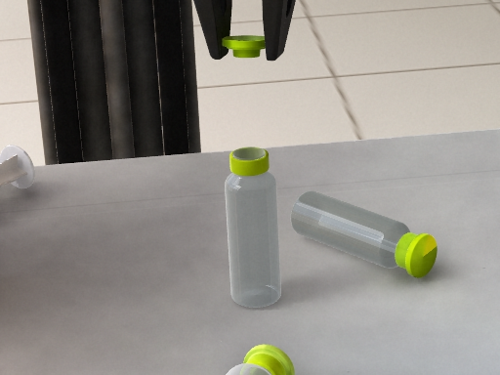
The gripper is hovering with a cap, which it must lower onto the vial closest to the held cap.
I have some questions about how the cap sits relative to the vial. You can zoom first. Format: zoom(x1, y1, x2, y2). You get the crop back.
zoom(170, 10, 370, 210)
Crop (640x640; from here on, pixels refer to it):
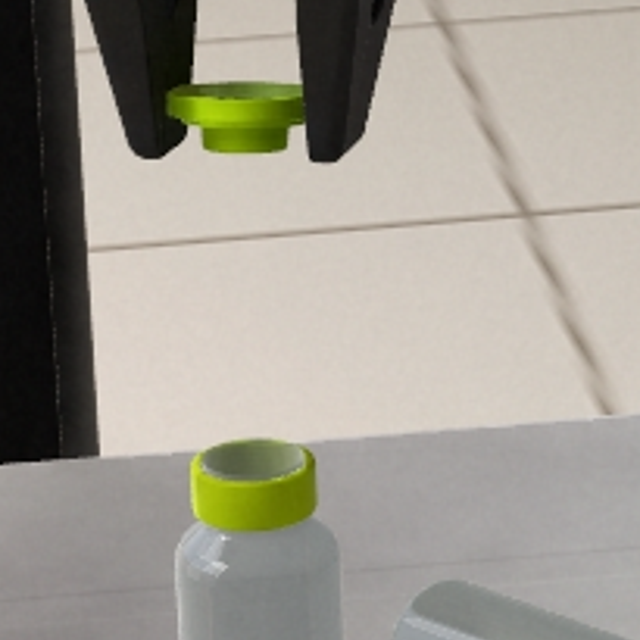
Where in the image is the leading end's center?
(245, 149)
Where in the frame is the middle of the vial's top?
(253, 460)
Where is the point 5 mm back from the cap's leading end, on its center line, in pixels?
(244, 103)
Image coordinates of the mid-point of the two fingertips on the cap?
(247, 153)
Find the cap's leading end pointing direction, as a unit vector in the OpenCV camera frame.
[0.00, 0.98, 0.21]
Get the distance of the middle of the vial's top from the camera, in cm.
49.3 cm
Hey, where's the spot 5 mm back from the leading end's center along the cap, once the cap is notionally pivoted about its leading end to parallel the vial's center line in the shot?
(243, 105)
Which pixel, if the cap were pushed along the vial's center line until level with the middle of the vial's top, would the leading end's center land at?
(258, 451)
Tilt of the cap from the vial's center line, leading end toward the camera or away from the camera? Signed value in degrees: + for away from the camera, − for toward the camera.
-11
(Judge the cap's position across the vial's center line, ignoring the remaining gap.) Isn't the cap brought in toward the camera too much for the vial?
No
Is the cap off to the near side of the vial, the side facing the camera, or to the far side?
far
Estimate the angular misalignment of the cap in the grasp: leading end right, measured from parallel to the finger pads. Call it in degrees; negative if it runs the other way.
1
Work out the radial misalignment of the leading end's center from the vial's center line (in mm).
2.8 mm
